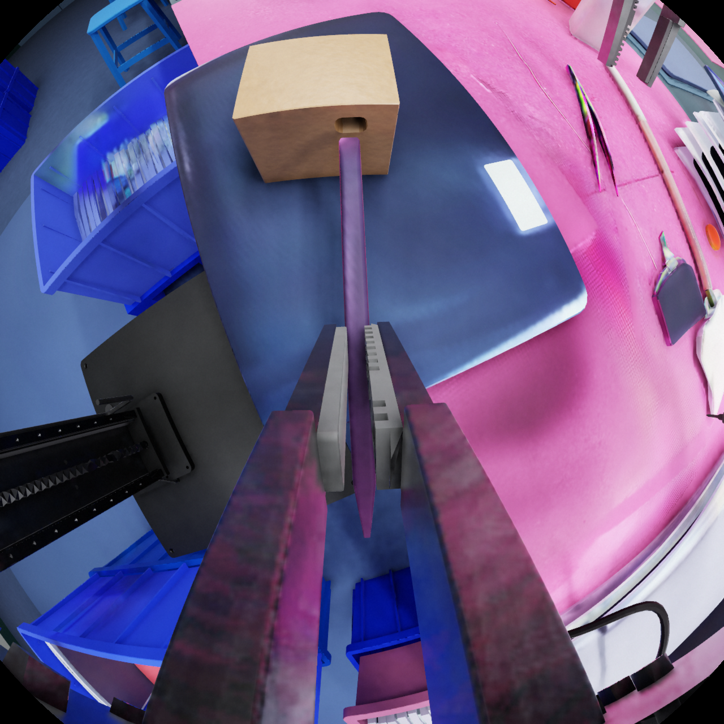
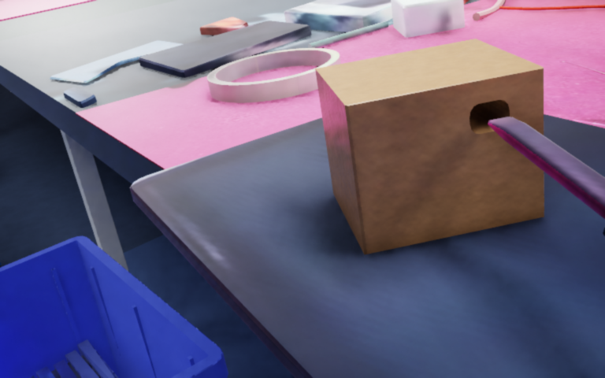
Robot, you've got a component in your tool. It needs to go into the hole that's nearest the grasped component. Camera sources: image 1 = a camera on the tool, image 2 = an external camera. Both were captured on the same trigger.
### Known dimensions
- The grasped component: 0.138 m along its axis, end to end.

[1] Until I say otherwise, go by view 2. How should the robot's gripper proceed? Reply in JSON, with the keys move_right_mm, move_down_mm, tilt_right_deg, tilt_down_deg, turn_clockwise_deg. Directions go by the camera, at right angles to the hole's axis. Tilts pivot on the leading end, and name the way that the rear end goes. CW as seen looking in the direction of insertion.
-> {"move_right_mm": 1.2, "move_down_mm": 1.6, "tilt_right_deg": 0, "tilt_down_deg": -2, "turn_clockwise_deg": 0}

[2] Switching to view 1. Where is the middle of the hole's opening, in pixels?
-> [351, 125]

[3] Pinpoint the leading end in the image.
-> [349, 138]

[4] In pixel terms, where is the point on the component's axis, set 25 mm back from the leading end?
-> [351, 196]

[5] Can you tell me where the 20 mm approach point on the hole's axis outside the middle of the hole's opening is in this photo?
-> [353, 165]

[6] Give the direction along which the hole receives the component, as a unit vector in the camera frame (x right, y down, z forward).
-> [-0.05, -1.00, 0.01]

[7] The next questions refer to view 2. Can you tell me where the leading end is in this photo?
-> [498, 119]

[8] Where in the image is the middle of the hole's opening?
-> [489, 117]

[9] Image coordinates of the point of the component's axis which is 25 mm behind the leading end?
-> [541, 151]

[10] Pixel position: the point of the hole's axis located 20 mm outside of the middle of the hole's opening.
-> [521, 137]

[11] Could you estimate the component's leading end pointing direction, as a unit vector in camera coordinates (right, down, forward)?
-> [-0.15, -0.40, 0.90]

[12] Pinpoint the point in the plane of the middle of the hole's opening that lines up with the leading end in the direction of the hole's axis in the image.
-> [486, 111]

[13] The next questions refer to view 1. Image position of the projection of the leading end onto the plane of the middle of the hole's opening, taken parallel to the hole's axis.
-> [348, 122]
